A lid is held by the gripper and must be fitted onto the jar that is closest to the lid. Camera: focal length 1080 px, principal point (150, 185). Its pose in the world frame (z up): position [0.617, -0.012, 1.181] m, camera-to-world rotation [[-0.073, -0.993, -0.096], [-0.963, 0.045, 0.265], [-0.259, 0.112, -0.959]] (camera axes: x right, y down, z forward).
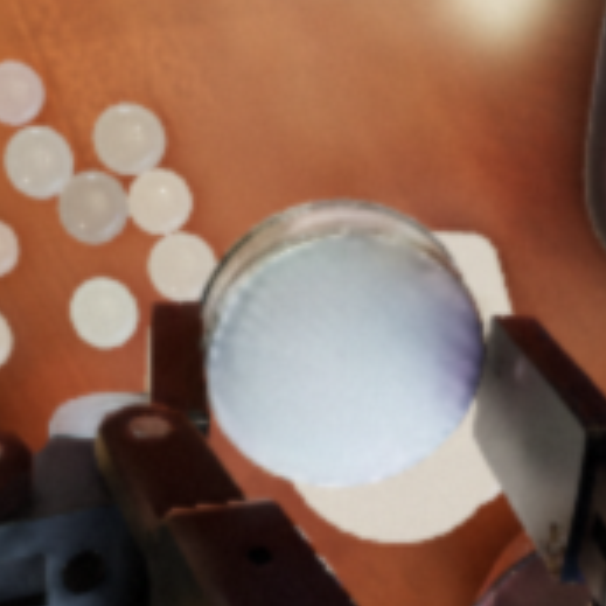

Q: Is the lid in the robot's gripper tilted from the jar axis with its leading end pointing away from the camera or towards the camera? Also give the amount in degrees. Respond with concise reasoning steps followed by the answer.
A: Leading end at (331, 331)
10 mm back along its center line: (343, 360)
If it were straight, that would be at (324, 347)
The difference has a component of 8.7 px away from the camera
At about 6.5 px/mm, that's 8.7 / 6.5 = 1.3 mm
Its tail end leans asin(1.3 / 10) = 7° that way, so its leading end points towards the camera
Answer: 7° towards
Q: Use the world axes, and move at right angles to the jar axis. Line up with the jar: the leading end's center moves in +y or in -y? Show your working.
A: Move right ≈ 12.7 mm, along [-0.28, -0.96, 0.00]
Move away from the camera ≈ 18.6 mm, along [-0.96, 0.28, 0.00]
y: 12.7 × -0.96 + 18.6 × 0.28 = -7.0 mm
Answer: -y
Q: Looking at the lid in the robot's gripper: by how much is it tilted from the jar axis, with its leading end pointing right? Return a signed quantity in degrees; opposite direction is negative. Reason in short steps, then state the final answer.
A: Leading end at (331, 331)
10 mm back along its center line: (343, 360)
If it were straight, that would be at (324, 347)
The difference has a component of 20.8 px right
At about 6.86 px/mm, that's 20.8 / 6.86 = 3.0 mm
Its tail end leans asin(3.0 / 10) = 17° that way, so its leading end points left
Answer: -17
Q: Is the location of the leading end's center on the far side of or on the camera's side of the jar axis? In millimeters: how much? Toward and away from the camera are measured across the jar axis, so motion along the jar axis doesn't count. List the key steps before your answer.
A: Leading end at (331, 331), jar at (387, 435)
Gap along the axis ≈ 13.6 mm
Pushed straight on, it lands at (339, 311)
Its miss has a component of 105.8 px towards the camera
Scale that way ≈ 5.69 px/mm
Offset = 105.8 / 5.69 = 18.6 mm
Answer: 18.6 mm to the camera's side
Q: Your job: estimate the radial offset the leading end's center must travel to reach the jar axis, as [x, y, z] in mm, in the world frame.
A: [-21.4, -6.9, 0.0]
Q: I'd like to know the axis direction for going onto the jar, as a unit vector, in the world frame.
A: [0.00, 0.00, -1.00]
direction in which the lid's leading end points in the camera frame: [-0.02, -0.31, 0.95]
